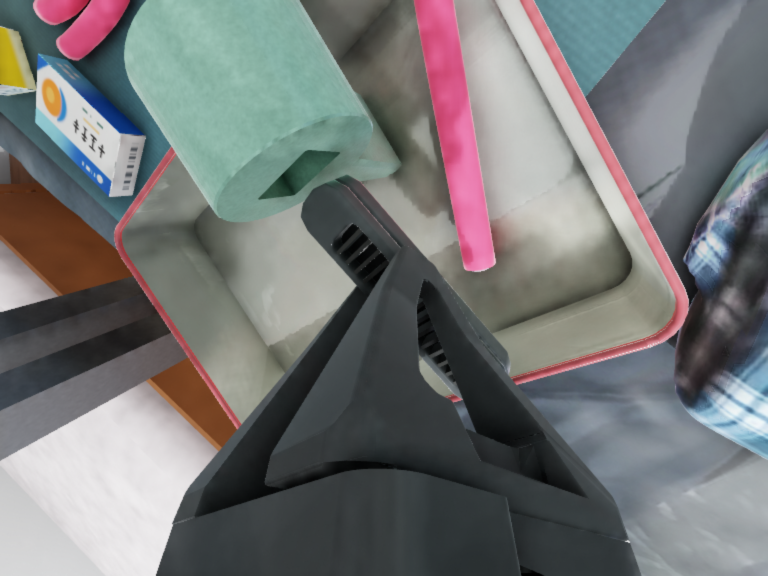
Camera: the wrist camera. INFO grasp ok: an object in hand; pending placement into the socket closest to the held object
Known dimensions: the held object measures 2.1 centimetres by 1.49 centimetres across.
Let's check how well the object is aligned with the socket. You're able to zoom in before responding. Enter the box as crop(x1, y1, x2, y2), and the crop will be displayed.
crop(190, 100, 470, 380)
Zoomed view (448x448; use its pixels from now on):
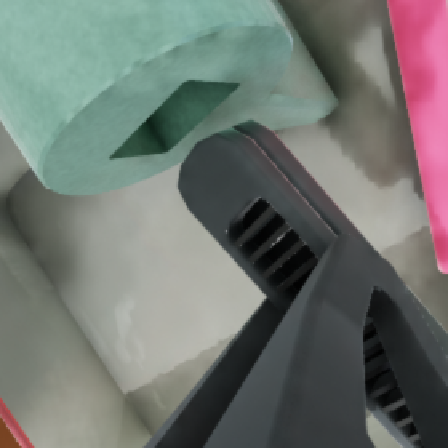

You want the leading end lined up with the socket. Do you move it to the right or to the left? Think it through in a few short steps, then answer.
Leading end at [207, 145], socket at [175, 121]
Gap along the axis ≈ 6.6 mm
Pushed straight in, it lands at [191, 118]
Its miss has a component of 14.7 px to the right
Scale that way ≈ 4.76 px/mm
Offset = 14.7 / 4.76 = 3.1 mm
Answer: left

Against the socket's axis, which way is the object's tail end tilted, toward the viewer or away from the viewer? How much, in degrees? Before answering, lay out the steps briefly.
If it were straight, the object would be seen about 75° from end-on
It's seen about 75° from end-on
Its tail end leans 75 - 75 = 0°
Answer: 0 degrees

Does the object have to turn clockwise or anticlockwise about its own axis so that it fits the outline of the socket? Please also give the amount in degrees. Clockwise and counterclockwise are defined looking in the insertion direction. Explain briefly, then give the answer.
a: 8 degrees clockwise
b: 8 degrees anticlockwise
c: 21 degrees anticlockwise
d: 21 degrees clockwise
Across its leading end, its midline runs from [192, 166] to [224, 122]
Matched to the socket, that would run from [189, 167] to [227, 121]
So it's rolled about 8° anticlockwise
Answer: a

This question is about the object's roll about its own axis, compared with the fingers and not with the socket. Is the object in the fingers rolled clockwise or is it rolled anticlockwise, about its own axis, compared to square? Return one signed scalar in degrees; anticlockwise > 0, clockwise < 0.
4

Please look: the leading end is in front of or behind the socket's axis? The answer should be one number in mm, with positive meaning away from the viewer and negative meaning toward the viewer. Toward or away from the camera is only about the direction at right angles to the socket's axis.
3.3

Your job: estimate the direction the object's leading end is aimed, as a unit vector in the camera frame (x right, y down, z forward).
[-0.66, -0.75, -0.09]

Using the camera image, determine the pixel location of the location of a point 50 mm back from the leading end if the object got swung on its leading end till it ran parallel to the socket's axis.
[329, 341]
